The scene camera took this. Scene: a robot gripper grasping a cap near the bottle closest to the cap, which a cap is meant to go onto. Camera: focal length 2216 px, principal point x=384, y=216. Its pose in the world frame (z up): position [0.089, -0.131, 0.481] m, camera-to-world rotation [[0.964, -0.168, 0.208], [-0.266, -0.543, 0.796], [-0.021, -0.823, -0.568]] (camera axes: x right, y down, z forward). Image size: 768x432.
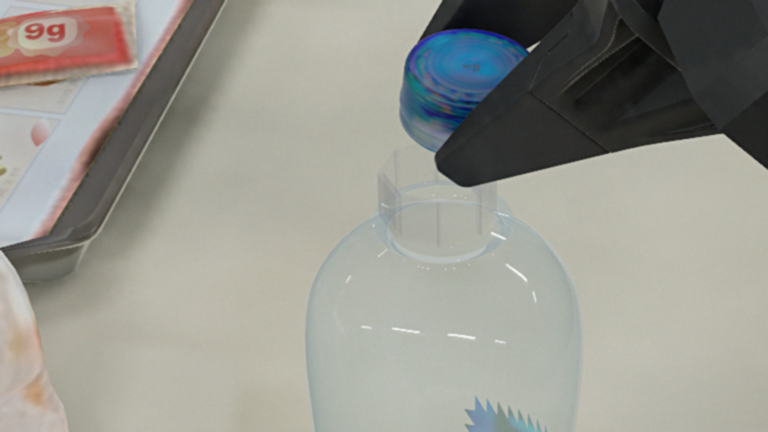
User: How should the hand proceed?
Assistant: Tilt the cap's upper end 5° to the left and 5° further from the camera, pivoting on its lower end. Move the cap 0.0070 m to the left and 0.0149 m nearer to the camera. Then push it straight on.
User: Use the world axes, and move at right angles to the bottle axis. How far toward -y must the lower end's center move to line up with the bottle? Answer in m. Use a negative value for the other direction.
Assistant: 0.0122
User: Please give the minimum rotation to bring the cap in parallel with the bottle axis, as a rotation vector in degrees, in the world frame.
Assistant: [-6, -3, 0]
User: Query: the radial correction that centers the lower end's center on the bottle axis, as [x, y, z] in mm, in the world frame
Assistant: [-11.0, -12.2, 0.0]
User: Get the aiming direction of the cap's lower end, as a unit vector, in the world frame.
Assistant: [-0.06, 0.11, -0.99]
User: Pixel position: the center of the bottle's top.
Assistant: x=437, y=171
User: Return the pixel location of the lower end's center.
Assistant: x=467, y=118
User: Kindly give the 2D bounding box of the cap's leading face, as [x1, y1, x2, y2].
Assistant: [399, 77, 535, 161]
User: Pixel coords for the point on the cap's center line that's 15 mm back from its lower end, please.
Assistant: x=472, y=67
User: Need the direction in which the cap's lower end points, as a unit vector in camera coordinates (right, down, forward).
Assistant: [-0.06, 0.77, 0.64]
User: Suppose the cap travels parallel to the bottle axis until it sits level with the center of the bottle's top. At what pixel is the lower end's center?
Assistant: x=467, y=136
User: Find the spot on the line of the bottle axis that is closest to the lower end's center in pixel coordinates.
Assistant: x=437, y=153
